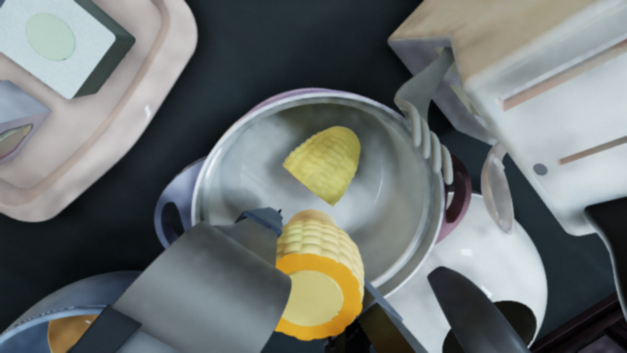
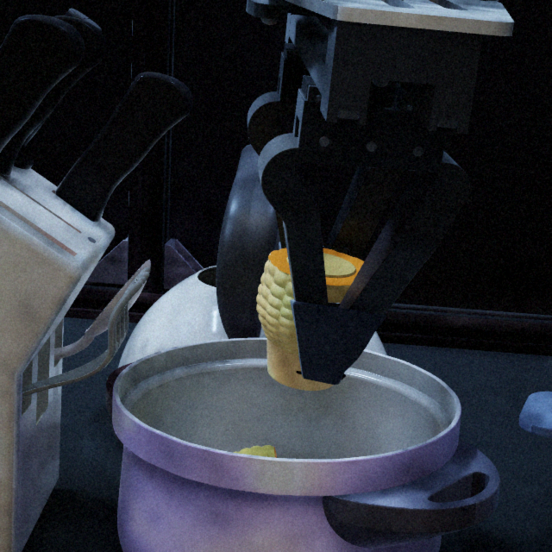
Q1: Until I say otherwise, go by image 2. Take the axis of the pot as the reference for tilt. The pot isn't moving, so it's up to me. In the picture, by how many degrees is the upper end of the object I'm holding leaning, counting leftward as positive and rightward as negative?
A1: -6°
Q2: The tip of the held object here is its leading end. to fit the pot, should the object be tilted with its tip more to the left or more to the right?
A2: right
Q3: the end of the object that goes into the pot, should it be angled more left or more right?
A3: right
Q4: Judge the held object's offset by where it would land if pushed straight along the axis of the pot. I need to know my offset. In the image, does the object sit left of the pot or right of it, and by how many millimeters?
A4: Right of it, 4.3 mm
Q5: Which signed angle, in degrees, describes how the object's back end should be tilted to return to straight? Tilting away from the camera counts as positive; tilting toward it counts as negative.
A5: +6°
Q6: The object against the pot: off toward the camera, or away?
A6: toward the camera
